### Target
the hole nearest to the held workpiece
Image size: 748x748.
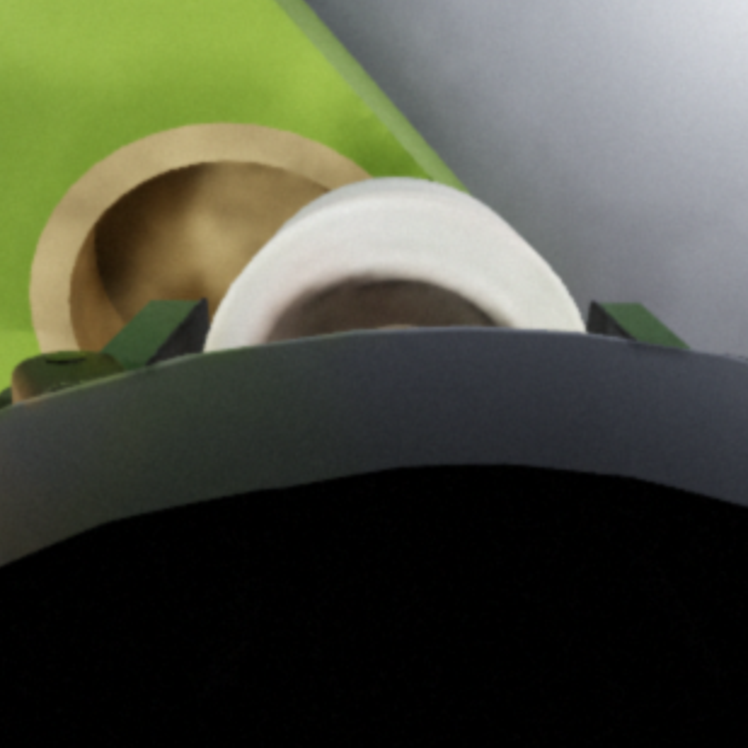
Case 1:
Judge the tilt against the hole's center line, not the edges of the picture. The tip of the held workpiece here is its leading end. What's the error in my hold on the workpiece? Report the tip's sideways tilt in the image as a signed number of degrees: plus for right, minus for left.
5°
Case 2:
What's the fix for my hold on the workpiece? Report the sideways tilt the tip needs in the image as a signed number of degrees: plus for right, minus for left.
-5°
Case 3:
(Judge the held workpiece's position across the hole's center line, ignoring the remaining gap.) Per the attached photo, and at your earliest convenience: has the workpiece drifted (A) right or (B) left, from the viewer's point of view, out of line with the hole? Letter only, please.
A
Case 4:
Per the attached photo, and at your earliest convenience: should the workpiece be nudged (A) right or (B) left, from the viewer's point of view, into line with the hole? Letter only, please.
B
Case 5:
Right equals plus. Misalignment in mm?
29.9 mm
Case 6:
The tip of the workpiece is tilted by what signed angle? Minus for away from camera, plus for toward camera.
-16°
